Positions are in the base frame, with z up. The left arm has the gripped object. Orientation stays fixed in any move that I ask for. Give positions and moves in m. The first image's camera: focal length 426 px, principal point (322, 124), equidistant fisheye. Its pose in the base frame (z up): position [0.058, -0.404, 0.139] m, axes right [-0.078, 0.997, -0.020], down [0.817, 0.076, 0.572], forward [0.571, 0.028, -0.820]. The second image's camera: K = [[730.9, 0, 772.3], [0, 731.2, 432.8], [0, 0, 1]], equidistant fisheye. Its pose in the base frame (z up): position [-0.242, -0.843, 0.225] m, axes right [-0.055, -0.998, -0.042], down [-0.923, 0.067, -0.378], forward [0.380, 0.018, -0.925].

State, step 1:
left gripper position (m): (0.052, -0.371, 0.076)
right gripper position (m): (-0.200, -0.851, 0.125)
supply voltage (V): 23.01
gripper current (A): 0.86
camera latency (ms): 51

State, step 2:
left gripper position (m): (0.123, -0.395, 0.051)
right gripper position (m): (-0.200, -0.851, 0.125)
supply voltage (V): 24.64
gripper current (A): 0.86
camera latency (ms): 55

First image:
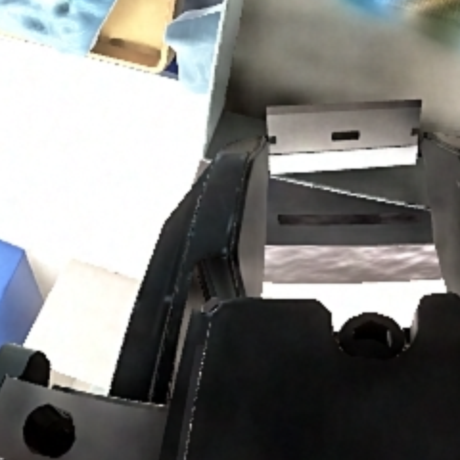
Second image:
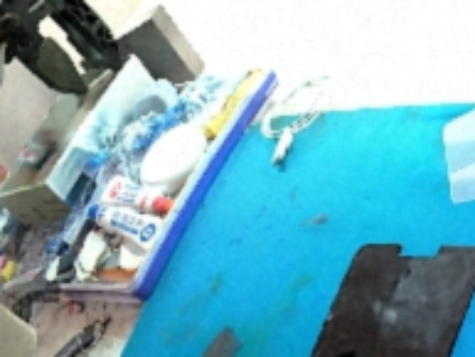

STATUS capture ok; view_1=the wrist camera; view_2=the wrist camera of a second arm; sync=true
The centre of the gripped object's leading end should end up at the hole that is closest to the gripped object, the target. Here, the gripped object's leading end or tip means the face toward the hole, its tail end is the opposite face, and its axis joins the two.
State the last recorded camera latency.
55 ms

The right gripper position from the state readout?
(-0.200, -0.851, 0.125)

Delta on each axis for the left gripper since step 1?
(0.071, -0.024, -0.025)
